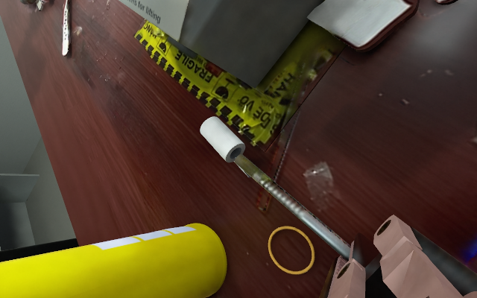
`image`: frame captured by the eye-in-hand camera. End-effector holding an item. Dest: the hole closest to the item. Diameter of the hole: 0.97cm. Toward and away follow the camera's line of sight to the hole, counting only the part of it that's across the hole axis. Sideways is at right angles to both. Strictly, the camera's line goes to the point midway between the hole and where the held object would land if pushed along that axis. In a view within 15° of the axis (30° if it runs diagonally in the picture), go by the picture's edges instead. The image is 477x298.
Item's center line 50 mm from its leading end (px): (299, 209)
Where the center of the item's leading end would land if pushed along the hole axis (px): (234, 154)

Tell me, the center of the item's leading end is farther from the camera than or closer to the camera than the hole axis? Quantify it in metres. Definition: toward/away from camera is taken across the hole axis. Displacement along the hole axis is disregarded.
Farther, 0.0003 m

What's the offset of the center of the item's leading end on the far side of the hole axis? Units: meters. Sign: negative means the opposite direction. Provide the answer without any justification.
+0.0003
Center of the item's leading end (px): (238, 158)
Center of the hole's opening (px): (235, 153)

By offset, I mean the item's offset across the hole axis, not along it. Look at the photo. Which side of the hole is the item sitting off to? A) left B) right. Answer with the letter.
A

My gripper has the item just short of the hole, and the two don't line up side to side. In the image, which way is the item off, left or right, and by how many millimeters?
Left, 1.1 mm

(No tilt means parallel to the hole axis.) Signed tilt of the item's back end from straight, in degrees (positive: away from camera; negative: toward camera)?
+5.0°

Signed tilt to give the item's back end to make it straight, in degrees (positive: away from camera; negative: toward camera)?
-5.0°
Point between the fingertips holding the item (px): (362, 263)
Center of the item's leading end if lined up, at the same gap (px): (239, 157)
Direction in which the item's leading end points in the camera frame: [-0.71, -0.59, 0.39]

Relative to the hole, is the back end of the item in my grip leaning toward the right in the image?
Yes

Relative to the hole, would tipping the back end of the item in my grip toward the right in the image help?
No
